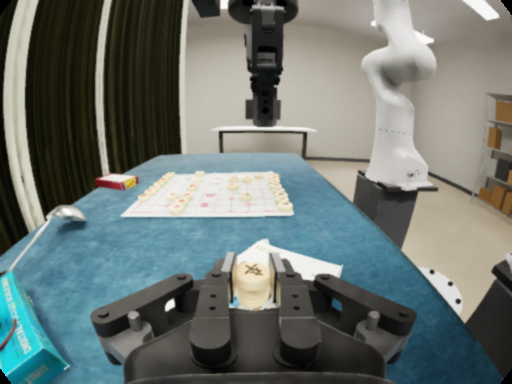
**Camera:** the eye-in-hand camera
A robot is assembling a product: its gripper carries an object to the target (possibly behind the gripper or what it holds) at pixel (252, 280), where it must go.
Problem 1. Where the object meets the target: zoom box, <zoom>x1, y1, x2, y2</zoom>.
<zoom>200, 240, 300, 340</zoom>
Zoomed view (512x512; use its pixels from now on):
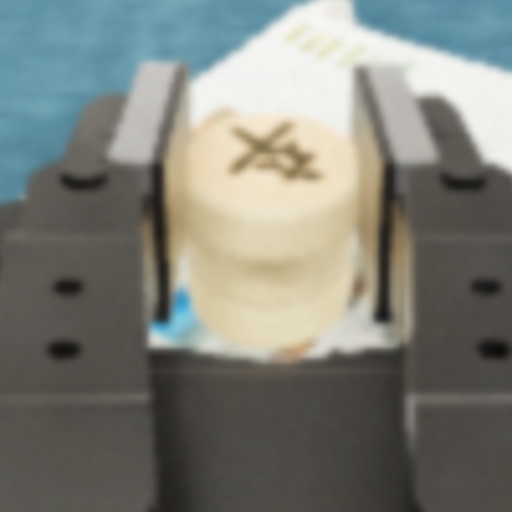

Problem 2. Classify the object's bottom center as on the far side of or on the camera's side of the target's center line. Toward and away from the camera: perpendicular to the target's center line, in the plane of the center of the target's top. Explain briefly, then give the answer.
Bottom at (271, 211), target at (268, 206)
Gap along the axis ≈ 2.7 mm
Pushed straight on, it lands at (271, 224)
Its miss has a component of 18.0 px towards the camera
Scale that way ≈ 4.67 px/mm
Offset = 18.0 / 4.67 = 3.9 mm
=> Camera's side
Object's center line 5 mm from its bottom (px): (271, 184)
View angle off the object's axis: 52°
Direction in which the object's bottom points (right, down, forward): [-0.01, 0.97, 0.25]
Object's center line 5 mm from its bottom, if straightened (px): (271, 186)
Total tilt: 6°
